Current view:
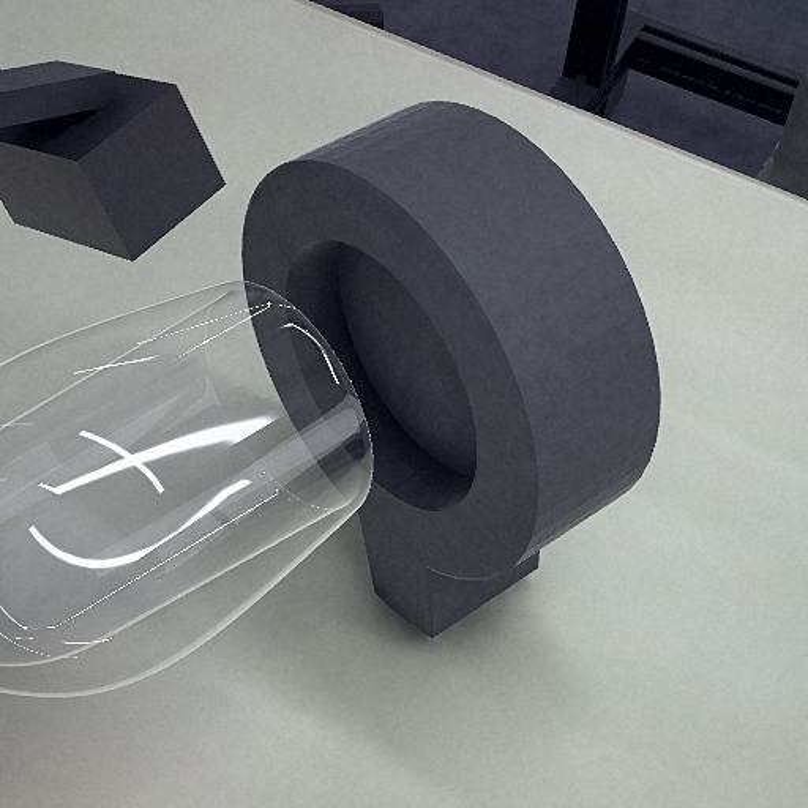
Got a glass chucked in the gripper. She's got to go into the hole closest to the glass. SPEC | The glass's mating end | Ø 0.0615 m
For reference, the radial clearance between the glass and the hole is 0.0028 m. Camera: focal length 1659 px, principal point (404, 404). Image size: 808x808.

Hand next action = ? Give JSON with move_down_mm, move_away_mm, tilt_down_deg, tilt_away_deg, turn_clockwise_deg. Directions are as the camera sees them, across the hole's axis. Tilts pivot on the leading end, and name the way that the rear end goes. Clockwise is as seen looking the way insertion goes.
{"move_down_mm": 5.6, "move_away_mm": 2.4, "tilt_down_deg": -1, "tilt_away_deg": 5, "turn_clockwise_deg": 0}
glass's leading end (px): (285, 399)
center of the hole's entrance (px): (376, 378)
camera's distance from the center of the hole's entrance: 37.2 cm
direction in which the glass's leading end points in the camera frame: [0.72, -0.44, 0.54]
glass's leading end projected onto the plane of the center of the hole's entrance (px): (369, 354)
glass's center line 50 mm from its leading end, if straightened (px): (87, 507)
